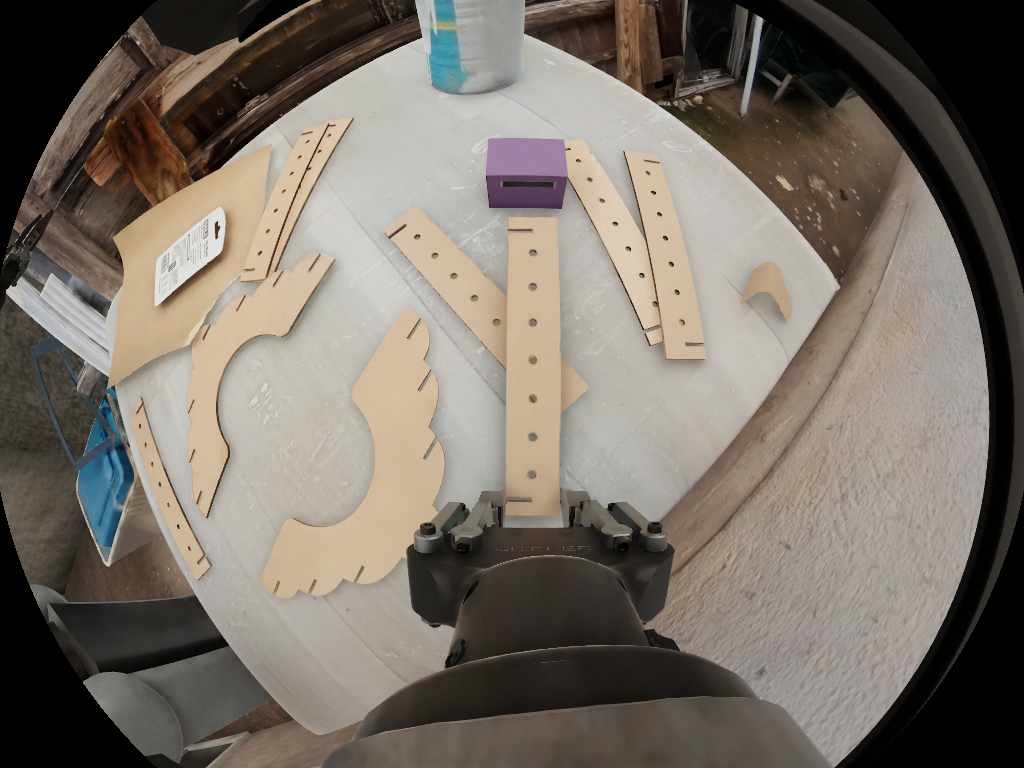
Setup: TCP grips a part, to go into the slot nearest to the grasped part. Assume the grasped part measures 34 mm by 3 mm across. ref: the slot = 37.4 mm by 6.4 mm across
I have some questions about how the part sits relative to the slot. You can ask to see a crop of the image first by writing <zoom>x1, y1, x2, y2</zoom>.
<zoom>390, 160, 670, 440</zoom>
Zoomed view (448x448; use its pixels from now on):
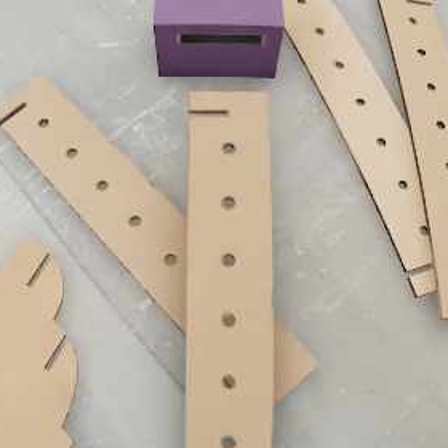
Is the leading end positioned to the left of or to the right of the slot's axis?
right
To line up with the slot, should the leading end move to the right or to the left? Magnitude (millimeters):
2.5 mm left
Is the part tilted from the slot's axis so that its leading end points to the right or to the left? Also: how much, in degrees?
0 degrees
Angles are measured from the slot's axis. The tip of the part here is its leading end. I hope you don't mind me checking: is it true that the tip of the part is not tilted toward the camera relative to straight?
No
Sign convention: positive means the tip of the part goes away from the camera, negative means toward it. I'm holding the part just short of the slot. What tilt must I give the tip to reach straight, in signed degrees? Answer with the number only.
7
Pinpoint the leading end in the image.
(227, 93)
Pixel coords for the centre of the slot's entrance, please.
(221, 38)
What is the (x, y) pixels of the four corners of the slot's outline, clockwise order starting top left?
(179, 34), (262, 35), (261, 44), (180, 43)
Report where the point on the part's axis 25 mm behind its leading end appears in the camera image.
(228, 144)
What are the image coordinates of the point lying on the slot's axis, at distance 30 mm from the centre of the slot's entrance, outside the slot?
(222, 89)
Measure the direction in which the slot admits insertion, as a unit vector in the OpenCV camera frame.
[0.01, -0.99, 0.17]
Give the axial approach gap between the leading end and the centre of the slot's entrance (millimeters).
32.3
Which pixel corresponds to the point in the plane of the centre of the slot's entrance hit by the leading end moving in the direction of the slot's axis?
(226, 38)
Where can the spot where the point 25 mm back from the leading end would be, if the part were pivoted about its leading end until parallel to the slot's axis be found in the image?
(228, 141)
